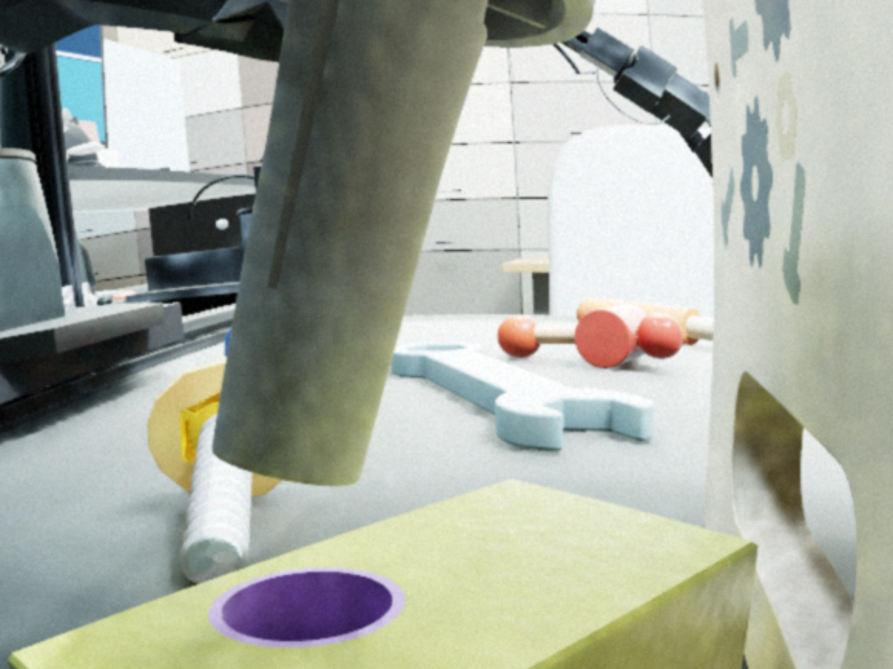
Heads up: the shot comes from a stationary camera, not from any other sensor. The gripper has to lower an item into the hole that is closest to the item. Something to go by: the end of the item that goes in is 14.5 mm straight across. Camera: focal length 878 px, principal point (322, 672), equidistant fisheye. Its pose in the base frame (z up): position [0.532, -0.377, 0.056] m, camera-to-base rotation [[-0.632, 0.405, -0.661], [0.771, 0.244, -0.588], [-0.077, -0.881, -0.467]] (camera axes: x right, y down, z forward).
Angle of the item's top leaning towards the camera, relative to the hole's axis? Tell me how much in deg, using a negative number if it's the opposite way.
-2
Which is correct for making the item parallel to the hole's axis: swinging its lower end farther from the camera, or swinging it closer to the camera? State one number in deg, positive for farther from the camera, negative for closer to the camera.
2
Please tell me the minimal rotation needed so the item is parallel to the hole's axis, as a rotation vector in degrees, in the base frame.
[11, 13, 0]
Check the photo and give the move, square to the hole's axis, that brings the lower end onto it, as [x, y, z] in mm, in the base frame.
[2.0, 2.9, 0.0]
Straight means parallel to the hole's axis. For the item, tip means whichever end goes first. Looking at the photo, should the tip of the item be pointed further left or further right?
It should be pointed further right.
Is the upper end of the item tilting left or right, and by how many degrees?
Right, 17 degrees
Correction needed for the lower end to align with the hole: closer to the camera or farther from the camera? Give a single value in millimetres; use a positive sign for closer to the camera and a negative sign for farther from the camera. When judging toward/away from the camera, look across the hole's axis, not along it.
3.5
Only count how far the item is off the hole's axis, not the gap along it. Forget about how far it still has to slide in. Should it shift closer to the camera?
Yes
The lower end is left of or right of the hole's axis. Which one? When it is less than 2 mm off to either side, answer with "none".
none
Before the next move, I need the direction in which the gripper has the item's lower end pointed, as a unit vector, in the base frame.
[0.22, -0.19, -0.96]
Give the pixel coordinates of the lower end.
(285, 465)
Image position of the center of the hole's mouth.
(306, 603)
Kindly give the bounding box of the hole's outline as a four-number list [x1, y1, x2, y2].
[221, 571, 392, 641]
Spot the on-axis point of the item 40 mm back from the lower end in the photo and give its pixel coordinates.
(382, 38)
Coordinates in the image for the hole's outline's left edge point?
(221, 611)
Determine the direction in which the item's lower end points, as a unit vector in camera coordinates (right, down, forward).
[-0.21, 0.89, 0.41]
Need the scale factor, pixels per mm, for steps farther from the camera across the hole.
4.3
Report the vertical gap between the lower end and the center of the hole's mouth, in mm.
12.3 mm
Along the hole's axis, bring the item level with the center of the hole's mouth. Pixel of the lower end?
(297, 589)
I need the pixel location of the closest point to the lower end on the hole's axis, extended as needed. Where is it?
(294, 474)
